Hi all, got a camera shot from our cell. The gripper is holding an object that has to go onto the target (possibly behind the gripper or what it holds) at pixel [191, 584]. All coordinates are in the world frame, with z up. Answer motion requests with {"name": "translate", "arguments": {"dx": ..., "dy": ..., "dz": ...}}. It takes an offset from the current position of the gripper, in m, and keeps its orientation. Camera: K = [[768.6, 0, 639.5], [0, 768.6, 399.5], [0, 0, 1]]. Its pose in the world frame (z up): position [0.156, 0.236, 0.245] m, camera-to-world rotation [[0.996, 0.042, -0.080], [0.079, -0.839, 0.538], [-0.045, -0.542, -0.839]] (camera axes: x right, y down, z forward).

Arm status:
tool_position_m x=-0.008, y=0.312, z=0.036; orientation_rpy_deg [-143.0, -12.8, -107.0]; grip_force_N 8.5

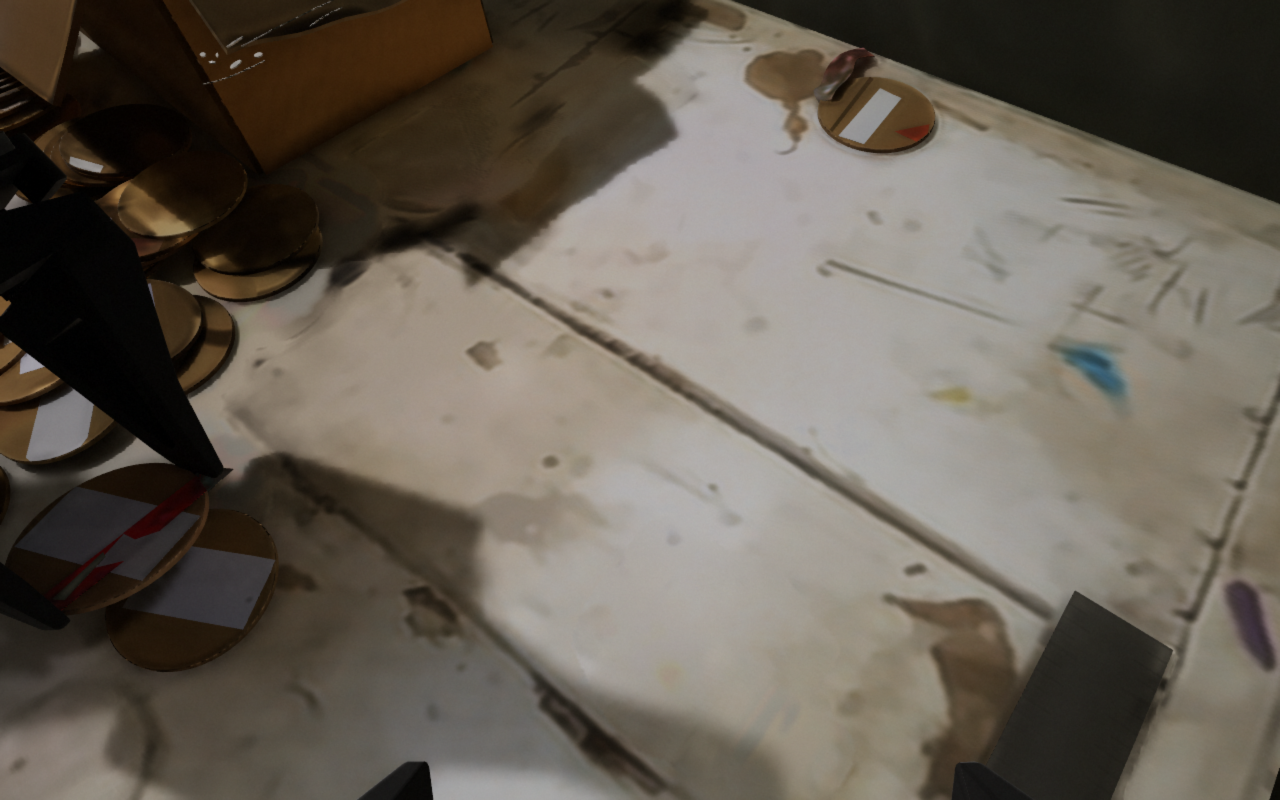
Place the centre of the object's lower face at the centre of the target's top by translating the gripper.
{"name": "translate", "arguments": {"dx": 0.009, "dy": -0.004, "dz": -0.032}}
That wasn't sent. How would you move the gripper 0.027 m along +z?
{"name": "translate", "arguments": {"dx": 0.000, "dy": 0.000, "dz": 0.027}}
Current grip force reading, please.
8.5 N
